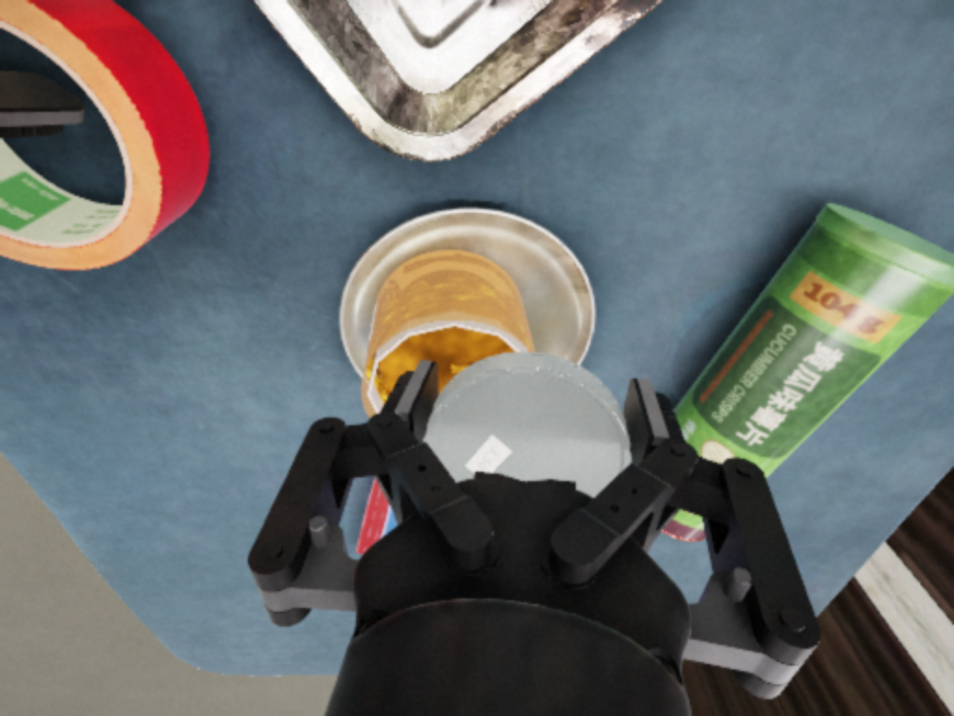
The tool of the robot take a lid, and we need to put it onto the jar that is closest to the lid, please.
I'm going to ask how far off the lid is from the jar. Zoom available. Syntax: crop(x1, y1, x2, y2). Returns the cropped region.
crop(290, 176, 830, 716)
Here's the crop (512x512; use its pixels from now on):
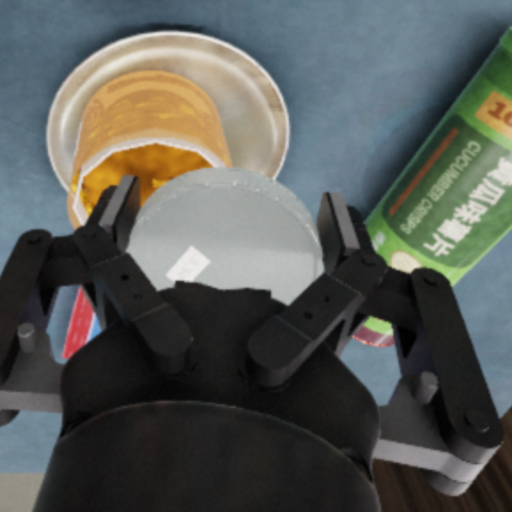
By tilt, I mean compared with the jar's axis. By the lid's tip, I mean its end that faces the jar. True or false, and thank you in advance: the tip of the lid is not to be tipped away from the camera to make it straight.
True
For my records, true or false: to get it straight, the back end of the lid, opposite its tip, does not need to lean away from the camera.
False
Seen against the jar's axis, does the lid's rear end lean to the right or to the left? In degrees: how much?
9° left
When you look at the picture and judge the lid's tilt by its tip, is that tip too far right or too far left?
The tip is too far right.
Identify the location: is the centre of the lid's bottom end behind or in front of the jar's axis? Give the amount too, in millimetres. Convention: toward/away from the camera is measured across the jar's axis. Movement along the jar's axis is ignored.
9.3 mm behind
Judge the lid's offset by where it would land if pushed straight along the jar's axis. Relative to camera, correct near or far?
Near
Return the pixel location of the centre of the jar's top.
(154, 207)
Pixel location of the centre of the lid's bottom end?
(223, 252)
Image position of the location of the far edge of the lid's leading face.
(224, 326)
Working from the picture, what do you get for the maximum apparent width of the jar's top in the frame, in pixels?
159
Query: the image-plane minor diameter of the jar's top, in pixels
118
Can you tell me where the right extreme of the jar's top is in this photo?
(234, 199)
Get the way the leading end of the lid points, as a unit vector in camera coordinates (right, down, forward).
[0.12, -0.40, 0.91]
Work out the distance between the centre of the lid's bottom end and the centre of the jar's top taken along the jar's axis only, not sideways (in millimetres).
25.0
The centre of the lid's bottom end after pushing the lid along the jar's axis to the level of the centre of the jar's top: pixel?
(216, 215)
